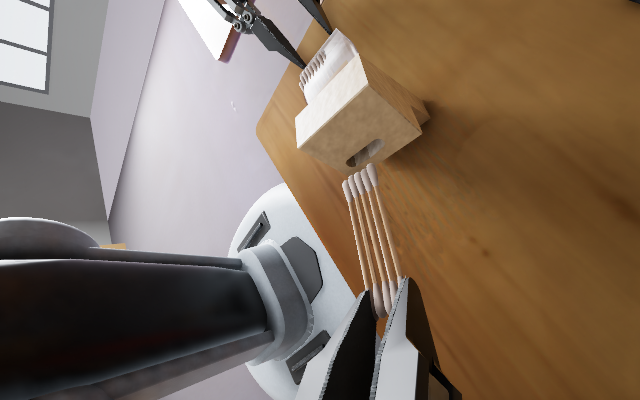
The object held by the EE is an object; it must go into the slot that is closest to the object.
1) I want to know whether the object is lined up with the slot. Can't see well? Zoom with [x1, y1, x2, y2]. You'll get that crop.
[250, 100, 470, 320]
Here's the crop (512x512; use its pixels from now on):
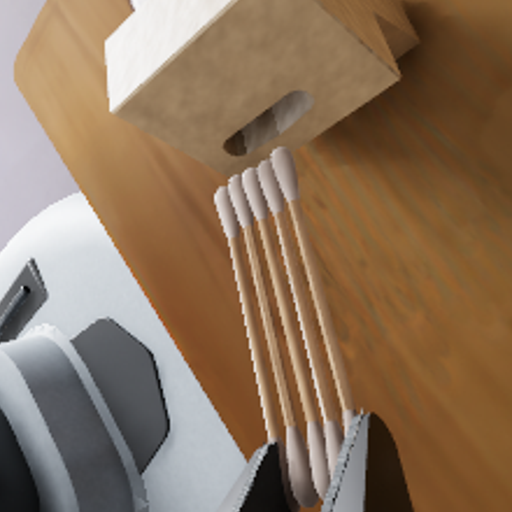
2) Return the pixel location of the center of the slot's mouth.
(268, 126)
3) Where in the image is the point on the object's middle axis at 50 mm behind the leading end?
(304, 390)
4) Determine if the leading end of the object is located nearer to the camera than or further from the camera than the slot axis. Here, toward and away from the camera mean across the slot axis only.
Nearer
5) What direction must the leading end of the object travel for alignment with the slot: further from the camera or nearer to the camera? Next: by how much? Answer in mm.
Further, 2.8 mm
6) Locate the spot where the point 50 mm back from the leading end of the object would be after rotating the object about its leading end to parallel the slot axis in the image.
(302, 384)
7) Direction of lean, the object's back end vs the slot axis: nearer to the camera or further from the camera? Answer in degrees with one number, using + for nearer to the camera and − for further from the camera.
-5
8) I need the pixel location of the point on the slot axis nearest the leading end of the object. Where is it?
(279, 167)
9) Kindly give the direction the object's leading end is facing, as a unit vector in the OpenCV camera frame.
[-0.12, -0.87, 0.48]
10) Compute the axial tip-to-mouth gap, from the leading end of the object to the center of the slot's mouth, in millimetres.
12.6 mm
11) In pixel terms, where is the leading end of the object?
(251, 166)
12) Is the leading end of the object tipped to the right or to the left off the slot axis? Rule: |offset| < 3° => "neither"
neither
